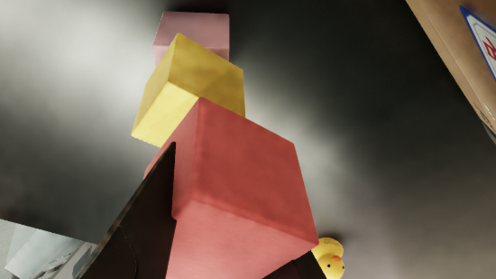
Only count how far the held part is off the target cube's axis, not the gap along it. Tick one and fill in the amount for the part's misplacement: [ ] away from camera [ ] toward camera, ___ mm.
Toward camera, 13 mm
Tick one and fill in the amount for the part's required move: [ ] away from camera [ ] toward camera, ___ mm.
Away from camera, 13 mm
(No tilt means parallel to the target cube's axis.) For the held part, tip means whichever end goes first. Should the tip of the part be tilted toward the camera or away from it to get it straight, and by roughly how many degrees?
Toward the camera, 5°
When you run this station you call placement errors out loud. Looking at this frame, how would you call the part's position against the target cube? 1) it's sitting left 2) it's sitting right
2
